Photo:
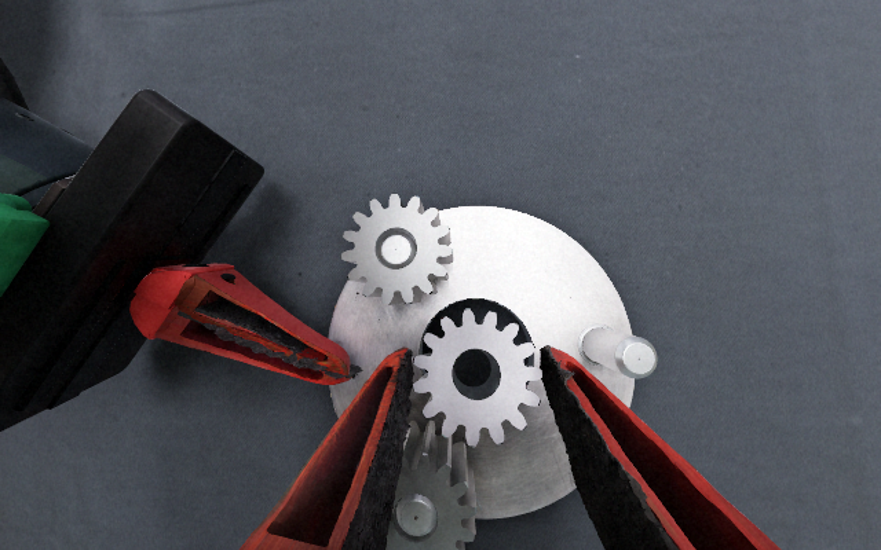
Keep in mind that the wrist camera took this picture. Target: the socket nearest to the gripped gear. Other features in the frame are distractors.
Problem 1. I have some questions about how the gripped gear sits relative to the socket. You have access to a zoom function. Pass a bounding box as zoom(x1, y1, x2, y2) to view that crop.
zoom(360, 240, 630, 510)
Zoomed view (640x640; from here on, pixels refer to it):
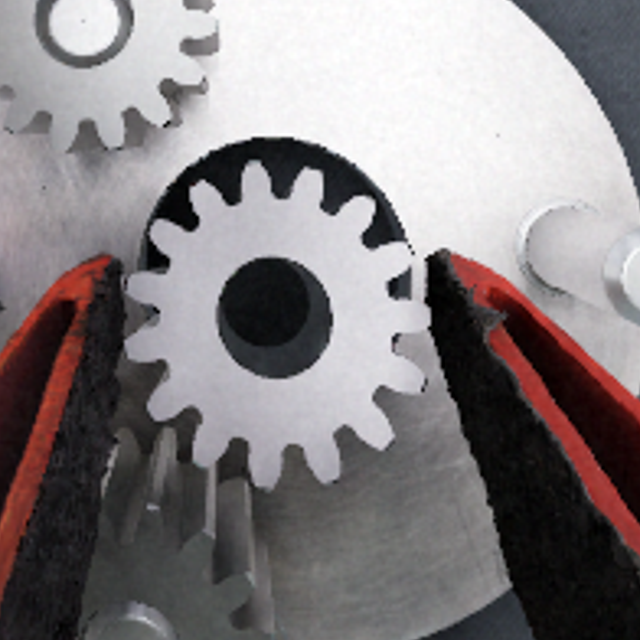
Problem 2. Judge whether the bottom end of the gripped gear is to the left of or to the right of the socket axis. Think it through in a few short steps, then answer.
Leading end at (265, 300), socket at (273, 272)
Gap along the axis ≈ 8.4 mm
Pushed straight in, it lands at (262, 288)
Its miss has a component of 11.1 px to the left
Scale that way ≈ 5.34 px/mm
Offset = 11.1 / 5.34 = 2.1 mm
Final answer: Left
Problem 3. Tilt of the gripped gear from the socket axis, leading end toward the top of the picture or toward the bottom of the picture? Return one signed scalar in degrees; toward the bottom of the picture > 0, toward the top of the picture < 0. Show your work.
Leading end at (265, 300)
20 mm back along its center line: (272, 312)
If it were straight, that would be at (274, 338)
The difference has a component of 25.7 px toward the top of the picture
At about 7.15 px/mm, that's 25.7 / 7.15 = 3.6 mm
Its tail end leans asin(3.6 / 20) = 10° that way, so its leading end points toward the bottom of the picture
Final answer: 10
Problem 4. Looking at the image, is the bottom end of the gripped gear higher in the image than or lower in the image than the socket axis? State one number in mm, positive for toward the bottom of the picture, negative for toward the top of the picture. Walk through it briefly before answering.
Leading end at (265, 300), socket at (273, 272)
Gap along the axis ≈ 8.4 mm
Pushed straight in, it lands at (262, 288)
Its miss has a component of 16.3 px toward the bottom of the picture
Scale that way ≈ 5.42 px/mm
Offset = 16.3 / 5.42 = 3.0 mm
Final answer: 3.0
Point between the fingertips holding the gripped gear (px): (270, 294)
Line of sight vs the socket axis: 13°
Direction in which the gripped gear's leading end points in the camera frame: [0.07, 0.26, 0.96]
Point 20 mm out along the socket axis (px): (283, 301)
